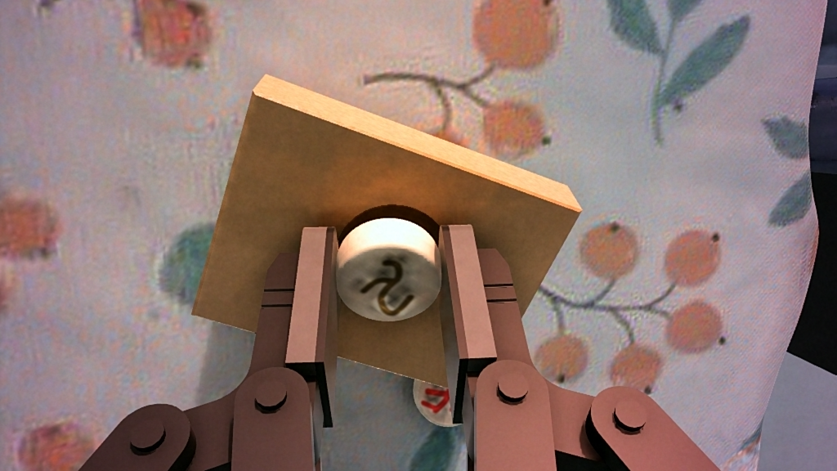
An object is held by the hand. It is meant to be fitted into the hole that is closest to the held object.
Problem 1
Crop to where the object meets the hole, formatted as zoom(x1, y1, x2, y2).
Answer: zoom(280, 170, 490, 380)
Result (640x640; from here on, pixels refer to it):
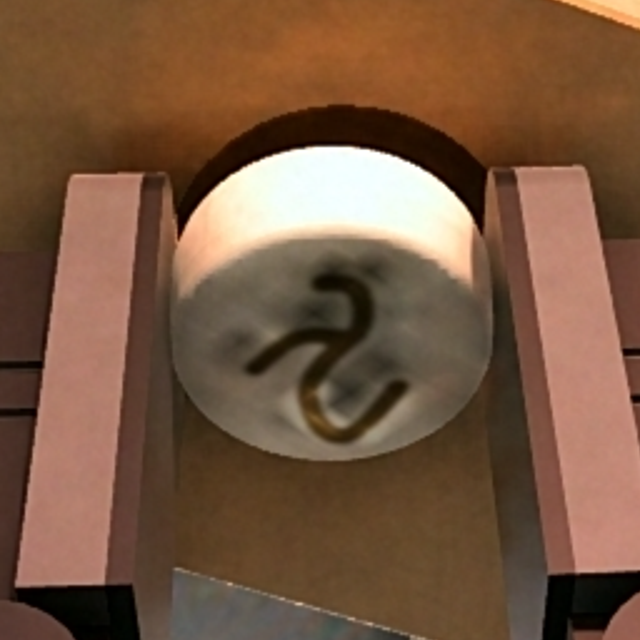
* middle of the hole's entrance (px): (344, 263)
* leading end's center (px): (331, 263)
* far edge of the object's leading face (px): (328, 376)
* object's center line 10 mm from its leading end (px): (332, 352)
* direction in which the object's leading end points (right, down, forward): [-0.05, -0.61, 0.79]
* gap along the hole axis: 3 mm
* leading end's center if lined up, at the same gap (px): (343, 280)
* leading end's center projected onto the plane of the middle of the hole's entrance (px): (331, 246)
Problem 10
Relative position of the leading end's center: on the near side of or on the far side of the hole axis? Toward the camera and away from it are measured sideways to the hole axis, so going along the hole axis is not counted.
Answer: near side
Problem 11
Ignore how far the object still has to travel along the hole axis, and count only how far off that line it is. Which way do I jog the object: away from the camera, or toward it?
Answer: away
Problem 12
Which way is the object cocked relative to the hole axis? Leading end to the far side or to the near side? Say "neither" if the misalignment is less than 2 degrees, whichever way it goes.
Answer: near side
